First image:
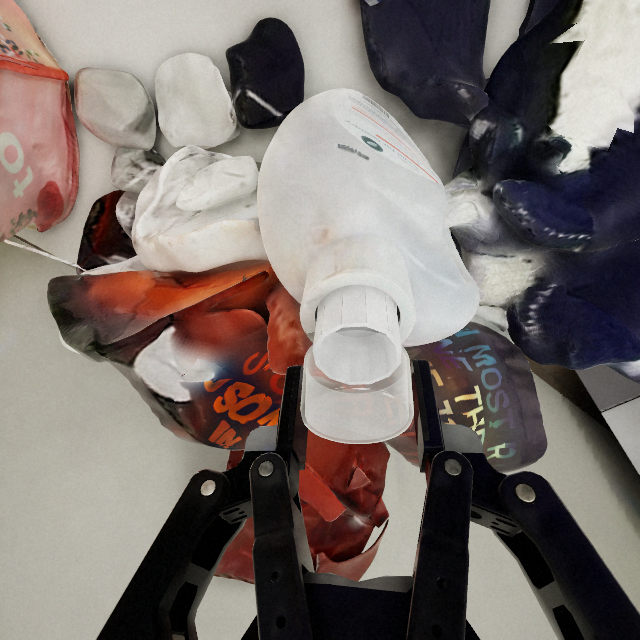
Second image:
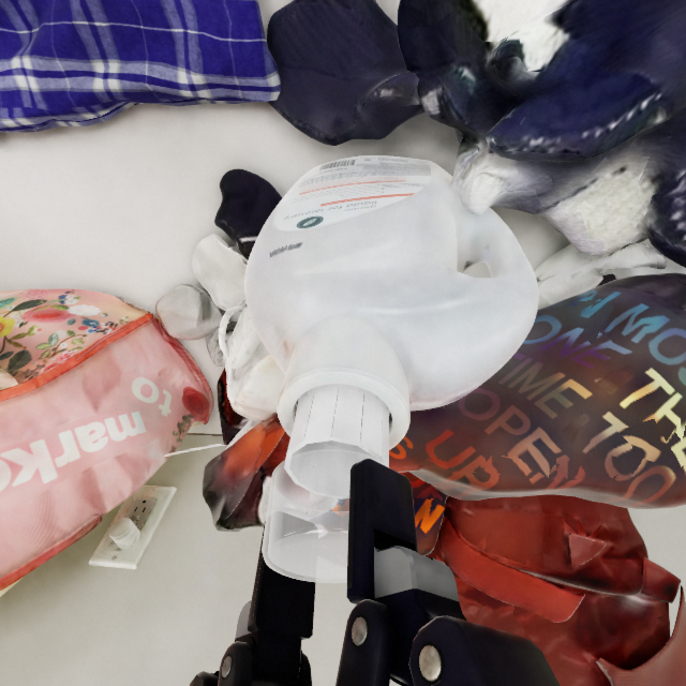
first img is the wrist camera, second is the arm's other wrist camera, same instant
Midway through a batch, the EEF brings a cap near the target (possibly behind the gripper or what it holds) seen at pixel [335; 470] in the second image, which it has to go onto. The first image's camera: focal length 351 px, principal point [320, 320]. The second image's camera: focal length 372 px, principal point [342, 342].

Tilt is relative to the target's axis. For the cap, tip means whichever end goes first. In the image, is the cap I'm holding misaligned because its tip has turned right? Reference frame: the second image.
No
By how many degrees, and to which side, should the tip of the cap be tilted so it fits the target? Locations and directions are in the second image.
5° to the right
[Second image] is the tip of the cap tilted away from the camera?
no
